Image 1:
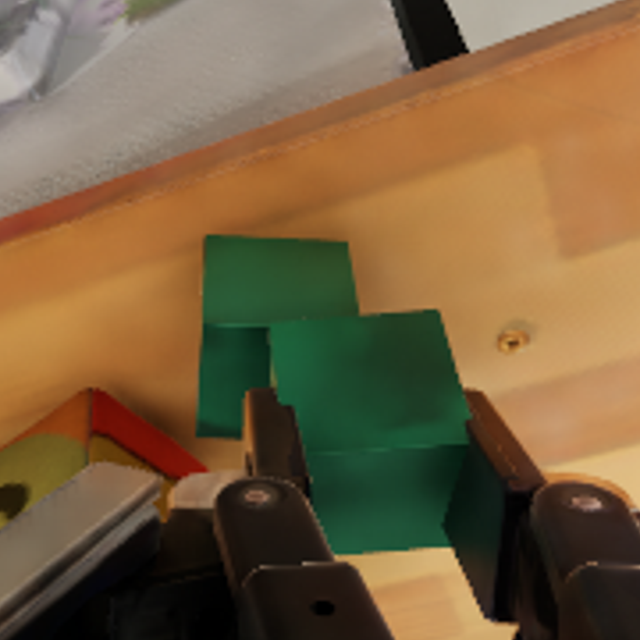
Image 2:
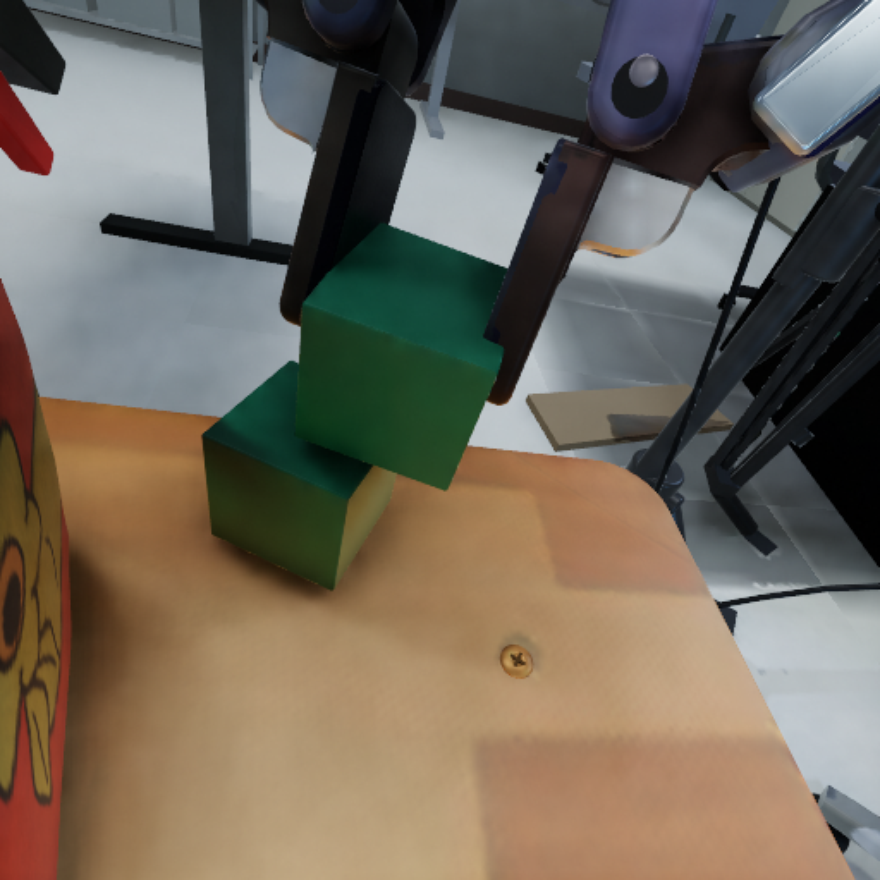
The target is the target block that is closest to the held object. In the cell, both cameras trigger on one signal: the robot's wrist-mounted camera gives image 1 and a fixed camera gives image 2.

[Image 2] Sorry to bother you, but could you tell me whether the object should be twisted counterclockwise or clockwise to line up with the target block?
Clockwise

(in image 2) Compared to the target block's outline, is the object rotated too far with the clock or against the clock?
against

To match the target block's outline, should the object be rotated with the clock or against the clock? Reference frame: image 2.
with

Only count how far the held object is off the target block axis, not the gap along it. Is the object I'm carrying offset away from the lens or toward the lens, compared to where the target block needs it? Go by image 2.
It's offset away from the lens.

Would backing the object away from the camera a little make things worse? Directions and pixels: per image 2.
Yes

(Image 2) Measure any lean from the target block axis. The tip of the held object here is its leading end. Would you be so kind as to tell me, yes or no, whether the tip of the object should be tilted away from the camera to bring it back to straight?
No

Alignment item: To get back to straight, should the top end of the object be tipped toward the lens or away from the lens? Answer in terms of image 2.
The top end should be tipped 7° away from the lens.

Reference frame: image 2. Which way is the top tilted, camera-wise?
Toward the camera.

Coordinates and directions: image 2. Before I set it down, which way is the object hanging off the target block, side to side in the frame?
Right

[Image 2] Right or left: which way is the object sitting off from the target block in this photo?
right

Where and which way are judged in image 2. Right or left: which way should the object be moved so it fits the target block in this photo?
left

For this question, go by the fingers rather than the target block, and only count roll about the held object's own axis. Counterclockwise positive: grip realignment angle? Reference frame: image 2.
-6°

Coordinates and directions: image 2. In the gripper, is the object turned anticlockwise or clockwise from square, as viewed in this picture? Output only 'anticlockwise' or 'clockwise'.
anticlockwise

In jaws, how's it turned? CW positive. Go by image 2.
-6°
